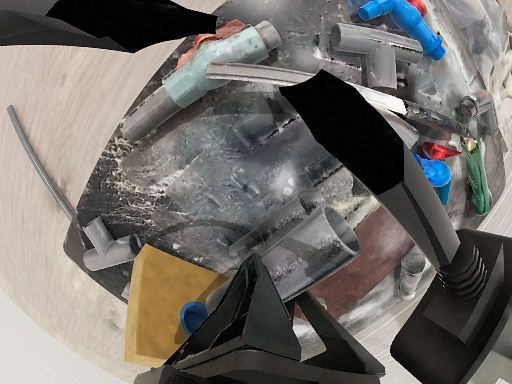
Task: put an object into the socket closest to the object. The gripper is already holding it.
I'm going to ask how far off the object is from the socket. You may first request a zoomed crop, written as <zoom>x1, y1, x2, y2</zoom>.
<zoom>150, 184, 350, 384</zoom>
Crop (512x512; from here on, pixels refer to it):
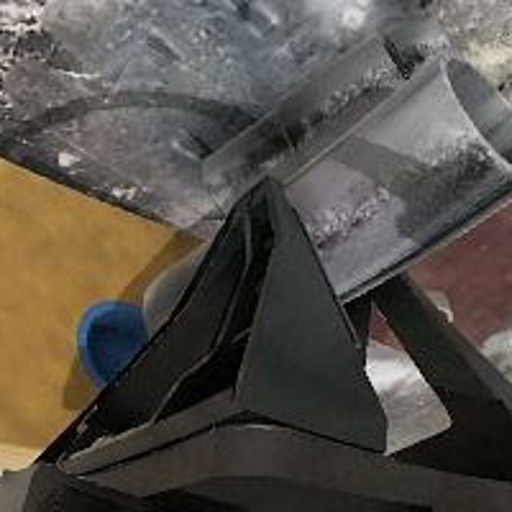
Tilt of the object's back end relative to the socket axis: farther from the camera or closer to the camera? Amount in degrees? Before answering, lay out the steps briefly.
If it were straight, the object would be seen about 49° from end-on
It's seen about 38° from end-on
Its back end leans 49 - 38 = 11° closer to the camera, so its leading end points farther from the camera
Answer: 11° closer
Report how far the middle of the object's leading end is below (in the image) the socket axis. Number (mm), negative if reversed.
+1.4
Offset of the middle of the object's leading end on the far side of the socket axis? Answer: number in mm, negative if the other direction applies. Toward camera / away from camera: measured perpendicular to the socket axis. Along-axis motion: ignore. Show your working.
Leading end at (190, 319), socket at (131, 353)
Gap along the axis ≈ 34.3 mm
Pushed straight in, it lands at (127, 361)
Its miss has a component of 7.6 px closer to the camera
Scale that way ≈ 2.17 px/mm
Offset = 7.6 / 2.17 = 3.5 mm
Answer: -3.5
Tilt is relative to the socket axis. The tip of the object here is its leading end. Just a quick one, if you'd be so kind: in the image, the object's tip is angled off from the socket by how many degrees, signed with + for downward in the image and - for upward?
-3°
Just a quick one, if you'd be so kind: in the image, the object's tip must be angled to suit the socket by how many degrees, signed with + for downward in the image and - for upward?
+3°
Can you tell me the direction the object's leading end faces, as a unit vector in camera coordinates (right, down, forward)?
[-0.62, 0.65, 0.44]
